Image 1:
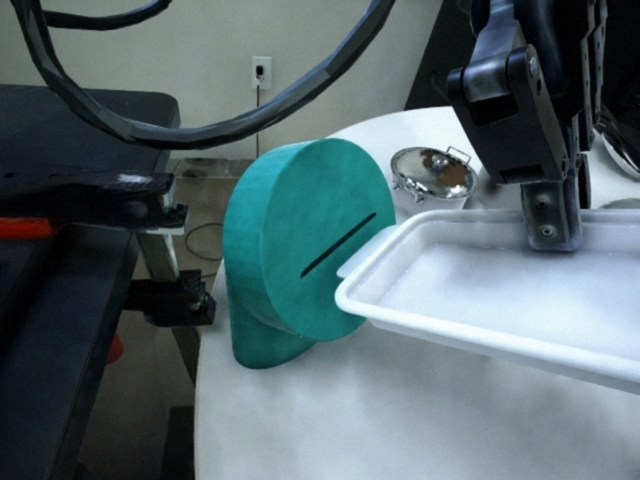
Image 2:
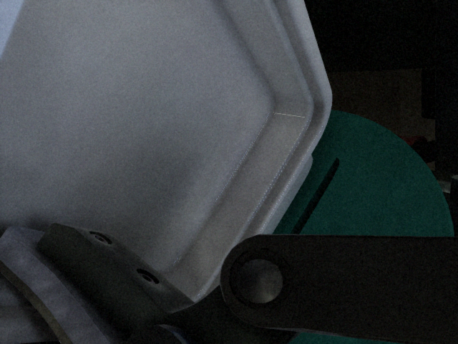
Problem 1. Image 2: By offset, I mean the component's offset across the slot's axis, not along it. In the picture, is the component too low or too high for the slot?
It's too high in the picture.
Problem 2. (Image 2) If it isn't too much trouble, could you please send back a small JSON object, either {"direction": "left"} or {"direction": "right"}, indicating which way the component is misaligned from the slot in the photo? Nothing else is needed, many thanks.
{"direction": "left"}
